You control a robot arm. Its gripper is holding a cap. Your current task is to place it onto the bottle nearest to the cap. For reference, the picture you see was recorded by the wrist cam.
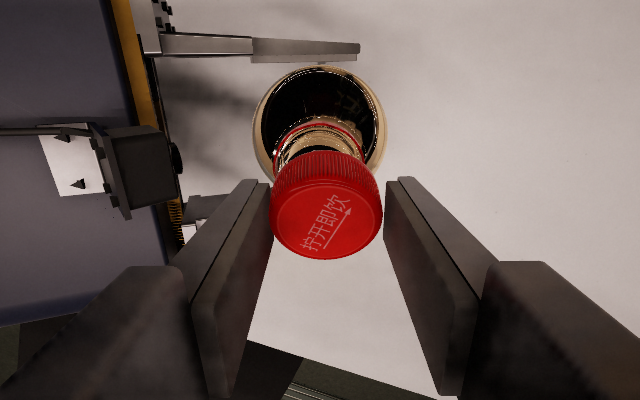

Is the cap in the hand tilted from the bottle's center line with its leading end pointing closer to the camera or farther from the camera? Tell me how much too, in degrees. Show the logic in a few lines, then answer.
If it were straight, the cap would be seen about 22° from end-on
It's seen about 38° from end-on
Its tail end leans 38 - 22 = 16° farther from the camera, so its leading end points closer to the camera
So: closer, 16°
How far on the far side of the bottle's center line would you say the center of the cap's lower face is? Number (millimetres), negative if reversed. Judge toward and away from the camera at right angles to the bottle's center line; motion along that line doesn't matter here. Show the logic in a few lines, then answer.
Leading end at (324, 195), bottle at (318, 181)
Gap along the axis ≈ 4.2 mm
Pushed straight on, it lands at (324, 189)
Its miss has a component of 7.8 px farther from the camera
Scale that way ≈ 3.18 px/mm
Offset = 7.8 / 3.18 = 2.5 mm
So: +2.5
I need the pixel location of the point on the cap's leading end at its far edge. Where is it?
(324, 232)
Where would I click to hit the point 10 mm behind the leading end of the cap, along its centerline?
(325, 218)
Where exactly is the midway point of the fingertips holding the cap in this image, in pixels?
(327, 210)
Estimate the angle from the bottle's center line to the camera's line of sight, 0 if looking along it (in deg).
20°
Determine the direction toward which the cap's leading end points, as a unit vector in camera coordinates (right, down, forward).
[-0.01, -0.62, 0.78]
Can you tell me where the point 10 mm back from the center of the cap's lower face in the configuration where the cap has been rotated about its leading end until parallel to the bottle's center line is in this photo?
(325, 209)
